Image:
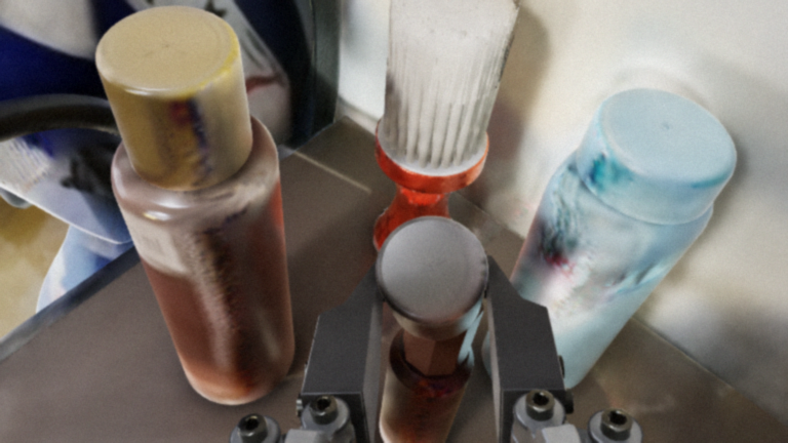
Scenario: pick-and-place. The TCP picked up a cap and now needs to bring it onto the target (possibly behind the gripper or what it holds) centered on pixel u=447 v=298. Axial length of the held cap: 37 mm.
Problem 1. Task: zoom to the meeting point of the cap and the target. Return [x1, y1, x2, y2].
[290, 130, 560, 400]
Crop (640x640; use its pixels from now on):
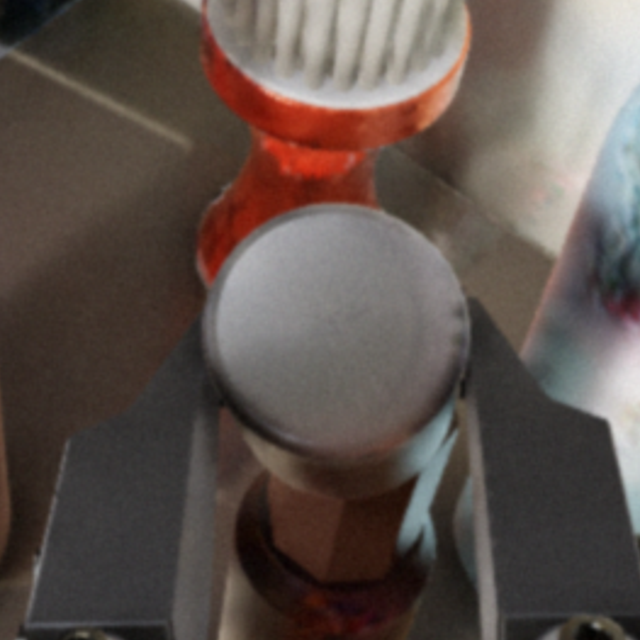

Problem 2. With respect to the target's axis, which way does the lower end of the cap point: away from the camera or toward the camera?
away

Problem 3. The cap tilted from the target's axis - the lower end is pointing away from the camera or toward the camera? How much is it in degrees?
22° away

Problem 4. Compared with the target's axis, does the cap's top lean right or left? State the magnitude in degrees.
4° left

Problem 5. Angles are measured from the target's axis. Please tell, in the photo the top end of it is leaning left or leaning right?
left

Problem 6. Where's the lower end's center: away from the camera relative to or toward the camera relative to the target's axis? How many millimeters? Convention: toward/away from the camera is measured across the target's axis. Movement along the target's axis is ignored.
3.4 mm toward

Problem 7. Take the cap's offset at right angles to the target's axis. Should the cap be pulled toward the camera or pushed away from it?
pushed
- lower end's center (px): (343, 390)
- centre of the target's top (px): (373, 400)
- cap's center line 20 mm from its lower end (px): (336, 357)
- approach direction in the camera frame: [-0.07, 0.62, 0.78]
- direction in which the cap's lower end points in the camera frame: [0.10, 0.31, 0.95]
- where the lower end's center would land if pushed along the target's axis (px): (337, 412)
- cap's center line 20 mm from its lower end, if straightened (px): (364, 304)
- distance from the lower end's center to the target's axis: 5.5 mm
